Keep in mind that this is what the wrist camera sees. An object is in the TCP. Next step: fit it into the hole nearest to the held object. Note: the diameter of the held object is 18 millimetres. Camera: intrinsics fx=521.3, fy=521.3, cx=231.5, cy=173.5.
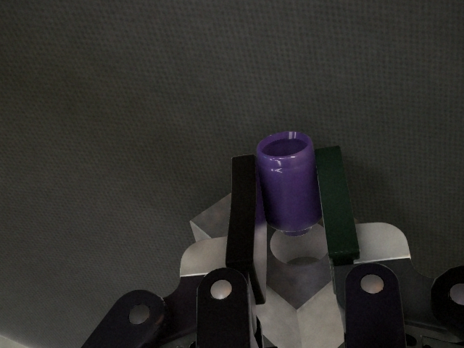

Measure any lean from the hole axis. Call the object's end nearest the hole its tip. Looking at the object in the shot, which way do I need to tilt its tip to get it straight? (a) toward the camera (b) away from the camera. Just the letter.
b
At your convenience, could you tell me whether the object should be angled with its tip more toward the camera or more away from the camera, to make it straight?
Away
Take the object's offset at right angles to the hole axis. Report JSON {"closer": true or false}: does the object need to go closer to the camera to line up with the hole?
{"closer": true}
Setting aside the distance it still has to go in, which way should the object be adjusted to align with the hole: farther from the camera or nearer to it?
Nearer
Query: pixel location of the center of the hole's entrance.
[300, 242]
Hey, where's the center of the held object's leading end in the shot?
[296, 227]
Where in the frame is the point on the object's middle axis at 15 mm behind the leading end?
[290, 187]
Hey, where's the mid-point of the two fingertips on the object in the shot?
[289, 175]
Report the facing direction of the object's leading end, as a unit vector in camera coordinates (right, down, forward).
[0.18, 0.84, 0.51]
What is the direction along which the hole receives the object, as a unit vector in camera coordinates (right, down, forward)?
[0.17, 0.75, 0.63]
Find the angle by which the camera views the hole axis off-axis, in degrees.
42
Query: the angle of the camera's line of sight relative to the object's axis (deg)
52
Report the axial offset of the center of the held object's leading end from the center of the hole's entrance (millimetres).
3.7
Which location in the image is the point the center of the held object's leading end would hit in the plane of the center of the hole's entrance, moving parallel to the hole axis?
[297, 235]
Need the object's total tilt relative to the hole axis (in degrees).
9
